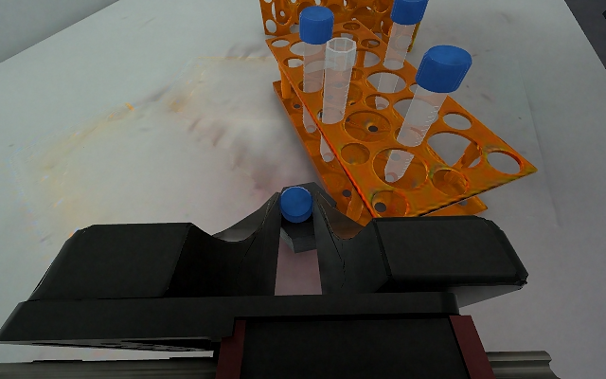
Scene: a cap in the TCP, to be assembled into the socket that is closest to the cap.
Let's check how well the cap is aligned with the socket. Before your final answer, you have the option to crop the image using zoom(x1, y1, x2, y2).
zoom(250, 160, 350, 260)
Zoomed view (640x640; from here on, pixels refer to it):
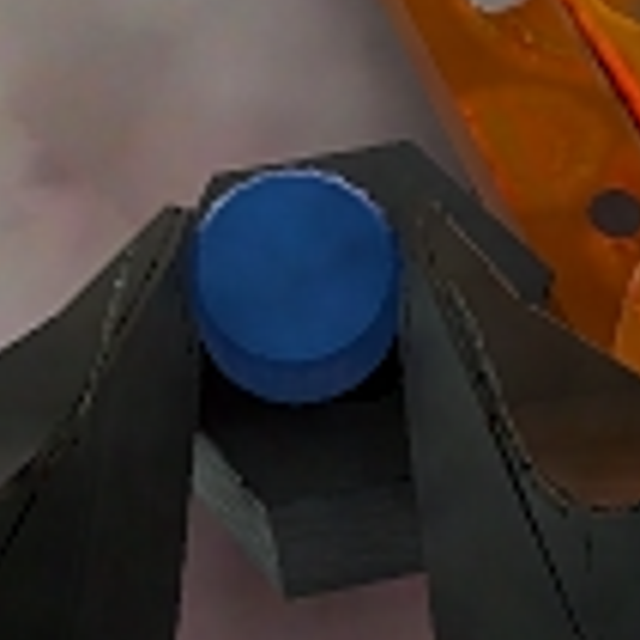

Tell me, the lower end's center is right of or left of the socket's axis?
left

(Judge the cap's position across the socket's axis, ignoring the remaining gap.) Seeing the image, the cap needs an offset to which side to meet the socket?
The right

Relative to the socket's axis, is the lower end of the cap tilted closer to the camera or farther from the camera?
farther

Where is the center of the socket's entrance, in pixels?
(343, 307)

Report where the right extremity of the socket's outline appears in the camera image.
(447, 296)

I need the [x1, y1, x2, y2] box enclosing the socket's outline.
[238, 217, 448, 405]

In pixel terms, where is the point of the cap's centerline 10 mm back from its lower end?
(294, 273)

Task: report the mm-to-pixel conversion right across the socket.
9.4

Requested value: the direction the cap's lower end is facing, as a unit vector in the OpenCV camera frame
[0.01, 0.34, 0.94]

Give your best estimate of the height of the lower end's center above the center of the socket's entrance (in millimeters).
2.5 mm

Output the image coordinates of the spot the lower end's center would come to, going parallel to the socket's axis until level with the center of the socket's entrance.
(300, 312)
